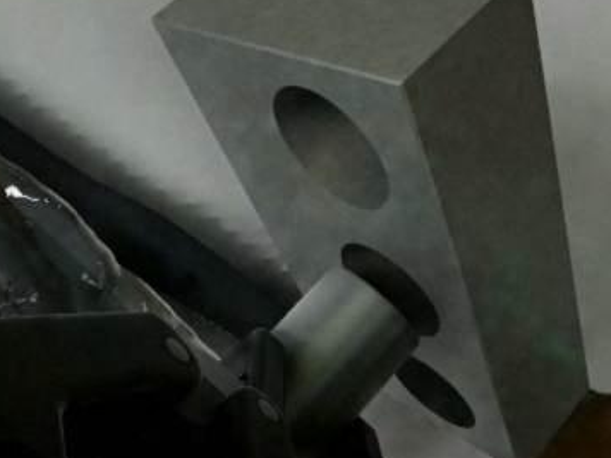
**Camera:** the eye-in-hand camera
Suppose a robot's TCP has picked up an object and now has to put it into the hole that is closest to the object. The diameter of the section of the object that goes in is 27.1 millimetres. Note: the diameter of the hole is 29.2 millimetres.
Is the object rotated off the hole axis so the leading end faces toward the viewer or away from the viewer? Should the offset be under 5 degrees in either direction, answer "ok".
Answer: toward
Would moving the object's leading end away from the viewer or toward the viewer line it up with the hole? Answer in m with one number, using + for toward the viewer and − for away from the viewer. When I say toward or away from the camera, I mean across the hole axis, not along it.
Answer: 0.0015
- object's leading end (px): (376, 304)
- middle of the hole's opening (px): (388, 291)
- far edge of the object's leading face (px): (370, 311)
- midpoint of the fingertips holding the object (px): (284, 408)
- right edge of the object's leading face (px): (420, 343)
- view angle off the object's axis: 80 degrees
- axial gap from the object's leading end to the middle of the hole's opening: 0.0038 m
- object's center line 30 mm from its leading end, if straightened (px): (288, 399)
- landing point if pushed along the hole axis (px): (387, 293)
